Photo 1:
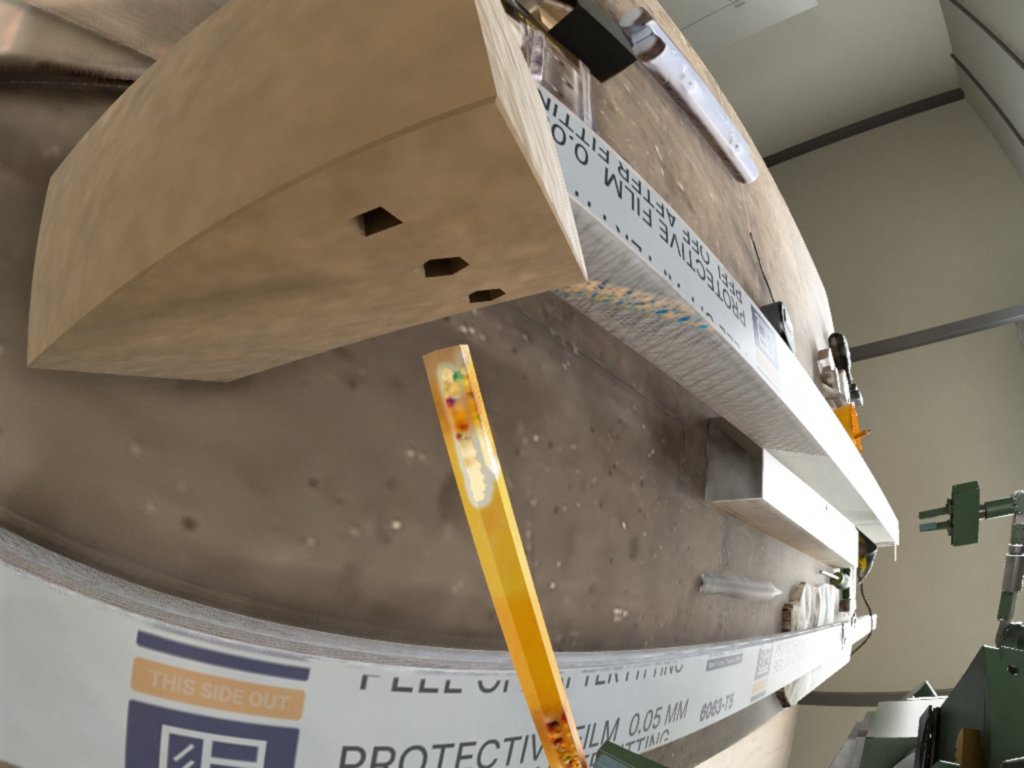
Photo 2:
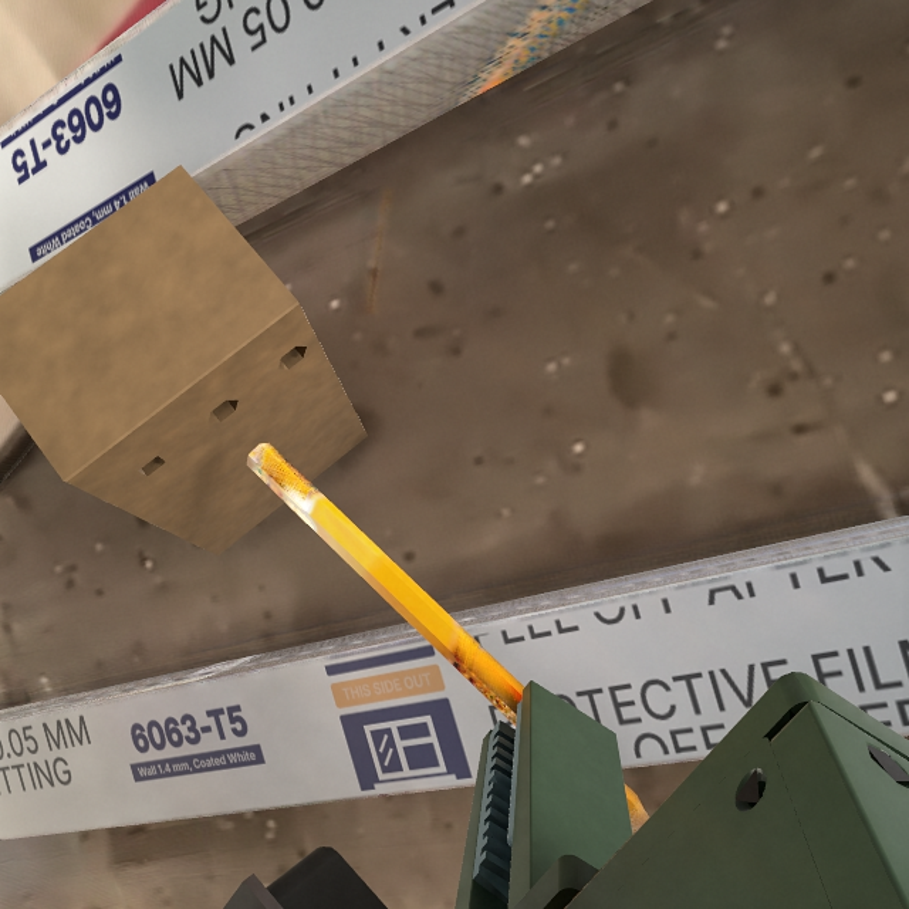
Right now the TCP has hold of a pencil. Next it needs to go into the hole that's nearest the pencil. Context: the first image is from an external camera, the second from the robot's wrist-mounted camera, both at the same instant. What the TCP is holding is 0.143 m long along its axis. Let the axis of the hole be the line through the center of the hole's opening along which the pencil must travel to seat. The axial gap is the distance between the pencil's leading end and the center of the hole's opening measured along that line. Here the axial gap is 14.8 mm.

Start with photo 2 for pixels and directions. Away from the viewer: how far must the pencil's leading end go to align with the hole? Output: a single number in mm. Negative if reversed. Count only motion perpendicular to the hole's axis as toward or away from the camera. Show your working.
Photo 2: leading end at (257, 453), hole at (223, 411)
Photo 1: leading end at (445, 350), hole at (441, 267)
Let g be the gap along the axis, d the offset away from photo 2's camera, and s the offset to the right in photo 2
s ≈ 0.1 mm
In photo 2 it looks 14.1 mm out along the axis: 0.91 g + 0.42 d = 14.1
In photo 1 it looks -1.6 mm across the axis (right is positive): -0.95 d + 0.32 s = -1.6
Solving: g = 14.7 mm, d = 1.7 mm
=> -1.7
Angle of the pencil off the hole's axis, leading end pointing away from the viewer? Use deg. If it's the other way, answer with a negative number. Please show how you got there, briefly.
Leading end at (257, 453)
50 mm back along its center line: (390, 581)
If it were straight, that would be at (374, 599)
The difference has a component of 1.9 px toward the viewer
At about 0.68 px/mm, that's 1.9 / 0.68 = 2.8 mm
Its back end leans asin(2.8 / 50) = 3° that way, so its leading end points away from the viewer
=> 3
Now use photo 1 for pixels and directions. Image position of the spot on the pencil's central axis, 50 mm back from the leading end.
(519, 613)
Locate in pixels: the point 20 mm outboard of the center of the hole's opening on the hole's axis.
(459, 378)
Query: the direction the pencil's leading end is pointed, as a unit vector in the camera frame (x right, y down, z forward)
[-0.26, -0.97, 0.00]
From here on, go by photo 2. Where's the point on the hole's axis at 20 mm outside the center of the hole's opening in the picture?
(267, 466)
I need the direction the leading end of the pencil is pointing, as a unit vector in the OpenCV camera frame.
[-0.72, -0.64, 0.26]
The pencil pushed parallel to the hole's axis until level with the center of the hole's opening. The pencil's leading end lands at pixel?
(225, 413)
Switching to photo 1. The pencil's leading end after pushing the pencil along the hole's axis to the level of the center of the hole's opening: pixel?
(433, 270)
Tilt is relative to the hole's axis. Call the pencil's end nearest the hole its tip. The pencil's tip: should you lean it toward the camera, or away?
away
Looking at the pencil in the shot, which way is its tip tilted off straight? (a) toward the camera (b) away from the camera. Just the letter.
a
